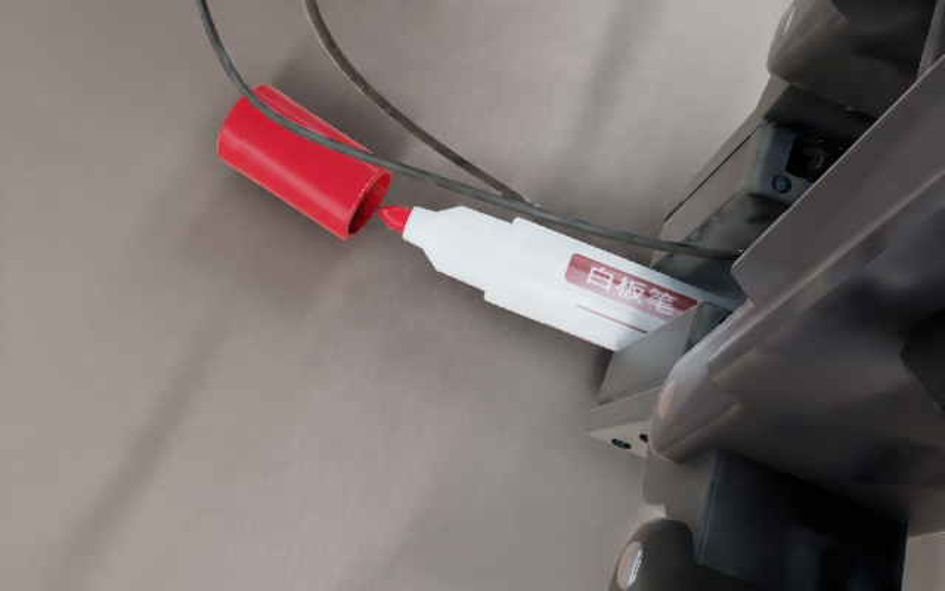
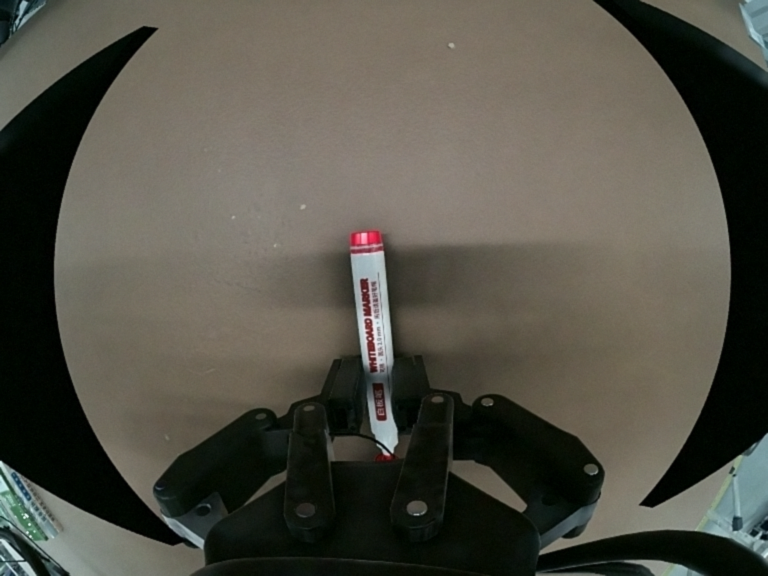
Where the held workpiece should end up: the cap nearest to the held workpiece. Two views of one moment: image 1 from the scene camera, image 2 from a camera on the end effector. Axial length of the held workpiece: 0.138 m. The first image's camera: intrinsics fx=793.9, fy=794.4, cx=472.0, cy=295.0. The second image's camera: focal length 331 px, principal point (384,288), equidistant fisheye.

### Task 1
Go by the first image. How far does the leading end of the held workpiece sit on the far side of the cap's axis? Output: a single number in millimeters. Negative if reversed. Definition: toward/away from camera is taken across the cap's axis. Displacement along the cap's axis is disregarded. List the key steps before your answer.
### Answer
The first image: leading end at (379,210), cap at (369,203)
The second image: leading end at (389,459), cap at (387,460)
Let g be the gap along the axis, d the offset away from the first image's camera, and s the offset downward in the first image
s ≈ 0.0 mm
In the first image it looks 2.2 mm out along the axis: 0.97 g + 0.23 d = 2.2
In the second image it looks 1.0 mm out along the axis: 0.77 g + 0.6 d + 0.22 s = 1.0
Solving: g = 2.7 mm, d = -1.8 mm
So: -1.8
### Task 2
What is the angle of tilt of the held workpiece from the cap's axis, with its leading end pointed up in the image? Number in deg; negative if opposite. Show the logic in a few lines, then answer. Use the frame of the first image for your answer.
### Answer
Leading end at (379,210)
50 mm back along its center line: (630,309)
If it were straight, that would be at (605,358)
The difference has a component of 54.9 px up in the image
At about 5.45 px/mm, that's 54.9 / 5.45 = 10.1 mm
Its rear end leans asin(10.1 / 50) = 12° that way, so its leading end points down in the image
So: -12
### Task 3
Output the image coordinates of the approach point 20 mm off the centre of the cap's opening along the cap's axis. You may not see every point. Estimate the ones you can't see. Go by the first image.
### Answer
(457,261)
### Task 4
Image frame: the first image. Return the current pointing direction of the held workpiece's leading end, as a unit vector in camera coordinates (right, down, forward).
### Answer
[-0.93, -0.37, 0.03]
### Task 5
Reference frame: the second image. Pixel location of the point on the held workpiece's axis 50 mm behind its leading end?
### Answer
(381,391)
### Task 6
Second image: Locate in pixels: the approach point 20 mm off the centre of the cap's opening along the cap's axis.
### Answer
(391,436)
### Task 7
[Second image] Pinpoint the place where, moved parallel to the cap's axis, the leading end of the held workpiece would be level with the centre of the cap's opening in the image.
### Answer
(388,462)
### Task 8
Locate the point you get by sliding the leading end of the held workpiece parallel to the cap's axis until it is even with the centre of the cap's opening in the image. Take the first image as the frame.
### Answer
(367,202)
